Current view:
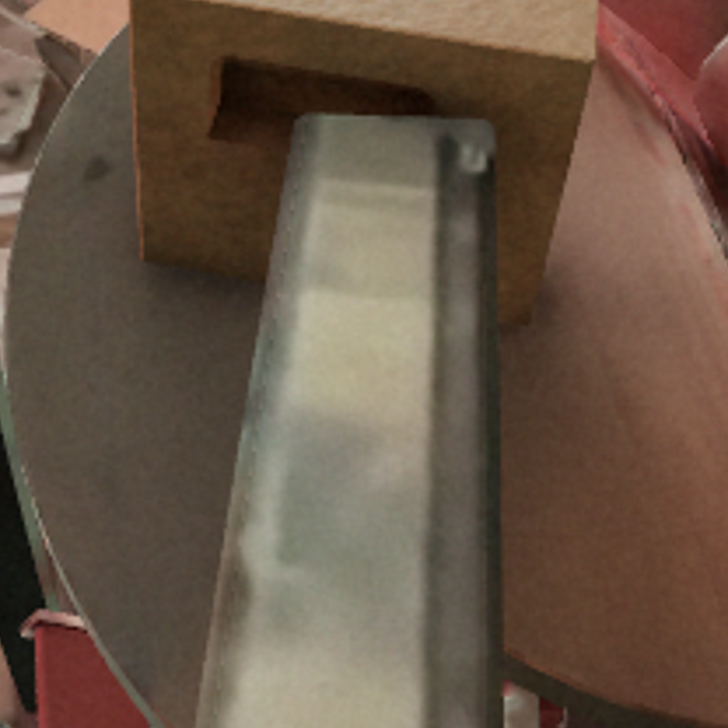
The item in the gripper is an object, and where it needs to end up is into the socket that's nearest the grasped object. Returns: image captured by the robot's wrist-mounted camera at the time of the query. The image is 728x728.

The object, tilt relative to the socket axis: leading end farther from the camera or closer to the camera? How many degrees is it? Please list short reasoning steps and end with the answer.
Leading end at x=391, y=151
50 mm back along its center line: x=397, y=360
If it were straight, that would be at x=346, y=372
The difference has a component of 18.6 px closer to the camera
At about 3.87 px/mm, that's 18.6 / 3.87 = 4.8 mm
Its back end leans asin(4.8 / 50) = 6° that way, so its leading end points farther from the camera
So: Farther, 6°
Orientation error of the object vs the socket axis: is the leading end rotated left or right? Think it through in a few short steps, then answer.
Leading end at x=391, y=151
50 mm back along its center line: x=397, y=360
If it were straight, that would be at x=346, y=372
The difference has a component of 45.9 px right
At about 6.55 px/mm, that's 45.9 / 6.55 = 7.0 mm
Its back end leans asin(7.0 / 50) = 8° that way, so its leading end points left
So: Left
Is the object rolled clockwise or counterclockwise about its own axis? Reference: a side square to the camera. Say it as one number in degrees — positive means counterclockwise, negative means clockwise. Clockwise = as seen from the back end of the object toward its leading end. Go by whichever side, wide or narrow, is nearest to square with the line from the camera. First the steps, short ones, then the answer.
Across its leading end, its midline runs from x=291, y=148 to x=491, y=154
Square to the camera, that would run from x=292, y=153 to x=491, y=148
So it's rolled about 4° clockwise
So: -4
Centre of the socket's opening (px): x=317, y=115
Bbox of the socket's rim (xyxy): [207, 52, 436, 174]
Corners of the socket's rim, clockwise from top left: x=207, y=52, x=436, y=90, x=423, y=174, x=207, y=138
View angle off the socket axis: 44°
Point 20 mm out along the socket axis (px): x=296, y=192
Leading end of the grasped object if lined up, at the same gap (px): x=312, y=135
